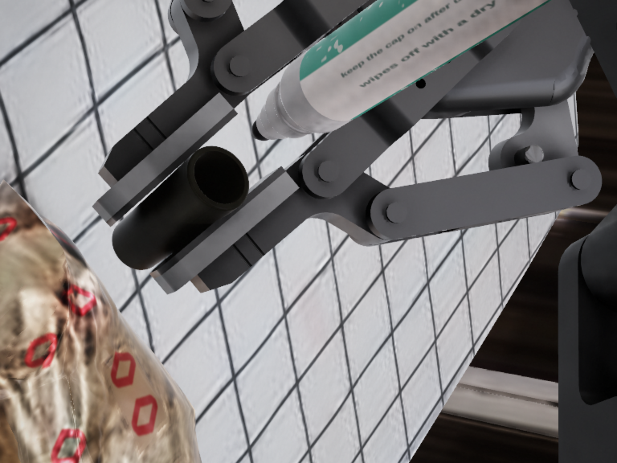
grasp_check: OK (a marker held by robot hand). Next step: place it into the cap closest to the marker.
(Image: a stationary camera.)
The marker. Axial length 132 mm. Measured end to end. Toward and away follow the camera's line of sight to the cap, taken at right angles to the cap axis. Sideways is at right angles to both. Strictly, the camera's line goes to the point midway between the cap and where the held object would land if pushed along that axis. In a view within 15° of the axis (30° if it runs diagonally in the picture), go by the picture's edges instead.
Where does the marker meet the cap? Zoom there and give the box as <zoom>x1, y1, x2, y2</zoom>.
<zoom>130, 0, 400, 270</zoom>
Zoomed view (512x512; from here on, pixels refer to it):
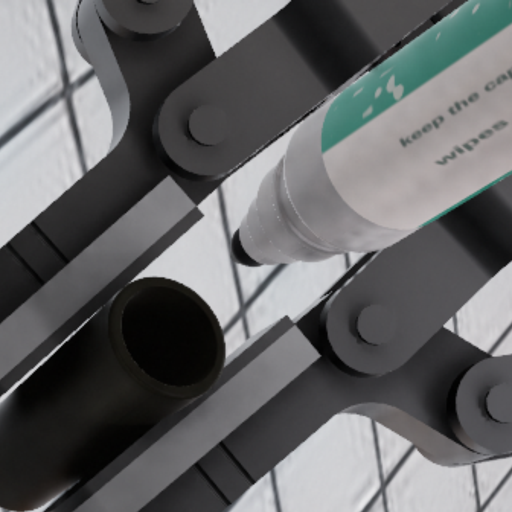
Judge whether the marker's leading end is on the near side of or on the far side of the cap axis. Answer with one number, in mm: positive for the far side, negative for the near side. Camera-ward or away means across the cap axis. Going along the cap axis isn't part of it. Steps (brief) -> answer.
Leading end at (235, 256), cap at (169, 335)
Gap along the axis ≈ 27.1 mm
Pushed straight in, it lands at (121, 350)
Its miss has a component of 46.4 px to the near side
Scale that way ≈ 6.65 px/mm
Offset = 46.4 / 6.65 = 7.0 mm
So: -7.0
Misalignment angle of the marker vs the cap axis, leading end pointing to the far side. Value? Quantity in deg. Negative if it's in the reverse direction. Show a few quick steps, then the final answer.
If it were straight, the marker would be seen about 40° from end-on
It's seen about 31° from end-on
Its tail end leans 40 - 31 = 9° to the near side, so its leading end points to the far side
So: 9
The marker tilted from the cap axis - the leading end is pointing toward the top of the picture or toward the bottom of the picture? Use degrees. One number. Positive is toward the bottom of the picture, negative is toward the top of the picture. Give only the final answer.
-3
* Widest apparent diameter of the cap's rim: 109 px
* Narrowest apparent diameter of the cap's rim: 85 px
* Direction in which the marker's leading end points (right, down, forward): [-0.45, 0.23, 0.86]
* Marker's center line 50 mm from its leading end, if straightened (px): (487, 48)
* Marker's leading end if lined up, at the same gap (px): (284, 242)
